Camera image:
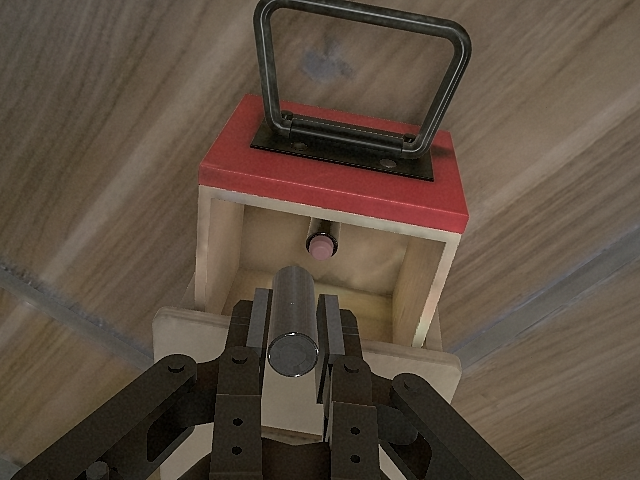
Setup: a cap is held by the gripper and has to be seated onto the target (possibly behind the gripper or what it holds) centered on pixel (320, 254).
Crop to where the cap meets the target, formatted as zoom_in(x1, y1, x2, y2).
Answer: zoom_in(210, 180, 390, 360)
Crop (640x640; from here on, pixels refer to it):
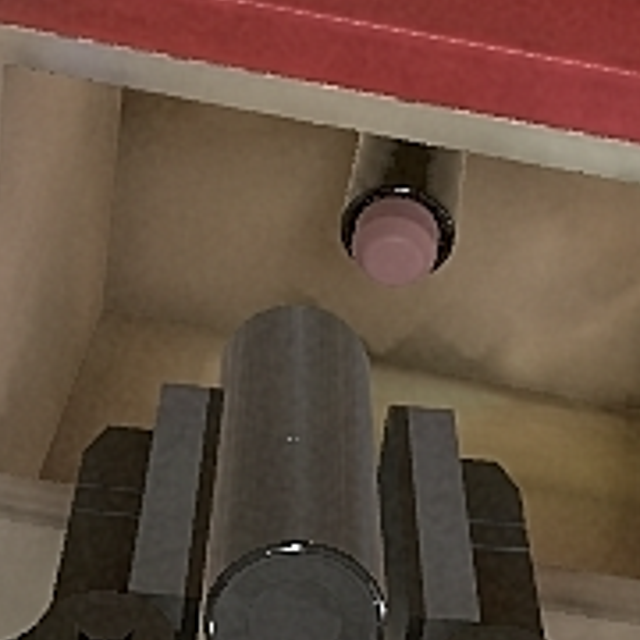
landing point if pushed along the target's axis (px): (323, 243)
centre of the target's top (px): (391, 263)
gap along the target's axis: 28.2 mm
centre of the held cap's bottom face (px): (294, 373)
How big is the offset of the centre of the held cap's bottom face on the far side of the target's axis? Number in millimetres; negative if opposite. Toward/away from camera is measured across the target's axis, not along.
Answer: -1.2
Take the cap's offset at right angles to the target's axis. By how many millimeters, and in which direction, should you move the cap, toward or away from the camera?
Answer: 1.2 mm away from the camera
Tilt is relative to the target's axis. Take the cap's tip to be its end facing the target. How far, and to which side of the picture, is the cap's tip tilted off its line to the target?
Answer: 6° to the left
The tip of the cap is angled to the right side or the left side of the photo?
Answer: It is angled to the left side.
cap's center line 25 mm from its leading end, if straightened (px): (263, 510)
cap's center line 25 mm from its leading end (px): (294, 470)
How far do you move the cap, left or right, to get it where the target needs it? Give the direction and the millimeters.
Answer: 9.6 mm right
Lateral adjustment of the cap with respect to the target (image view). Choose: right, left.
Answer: Right
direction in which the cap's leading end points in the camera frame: [-0.05, -0.36, 0.93]
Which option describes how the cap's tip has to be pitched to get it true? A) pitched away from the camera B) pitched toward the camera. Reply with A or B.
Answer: B
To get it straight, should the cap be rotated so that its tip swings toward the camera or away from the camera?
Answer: Toward the camera
